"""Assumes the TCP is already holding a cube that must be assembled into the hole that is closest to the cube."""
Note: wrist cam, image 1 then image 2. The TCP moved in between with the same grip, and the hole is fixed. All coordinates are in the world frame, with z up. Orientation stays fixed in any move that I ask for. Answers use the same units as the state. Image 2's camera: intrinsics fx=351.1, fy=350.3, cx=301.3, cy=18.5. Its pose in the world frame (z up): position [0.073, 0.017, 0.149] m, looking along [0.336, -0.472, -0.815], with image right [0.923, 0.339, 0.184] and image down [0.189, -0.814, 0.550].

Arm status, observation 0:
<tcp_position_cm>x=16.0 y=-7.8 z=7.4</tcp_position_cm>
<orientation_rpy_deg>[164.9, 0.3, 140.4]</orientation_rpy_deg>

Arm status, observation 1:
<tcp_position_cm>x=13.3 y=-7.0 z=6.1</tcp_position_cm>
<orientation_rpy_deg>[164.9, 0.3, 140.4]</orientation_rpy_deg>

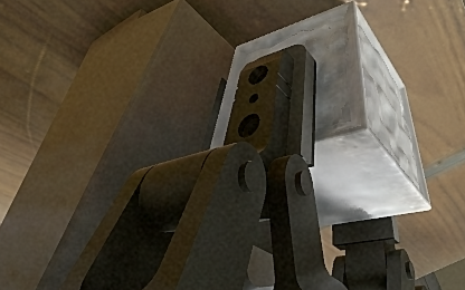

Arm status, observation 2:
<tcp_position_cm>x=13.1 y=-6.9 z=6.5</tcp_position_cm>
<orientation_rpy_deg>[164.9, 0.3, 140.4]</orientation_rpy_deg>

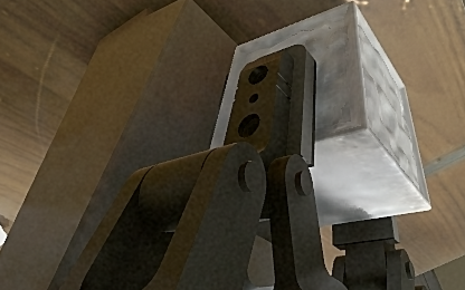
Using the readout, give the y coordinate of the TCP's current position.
-6.9

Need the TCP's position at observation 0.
x=16.0 y=-7.8 z=7.4
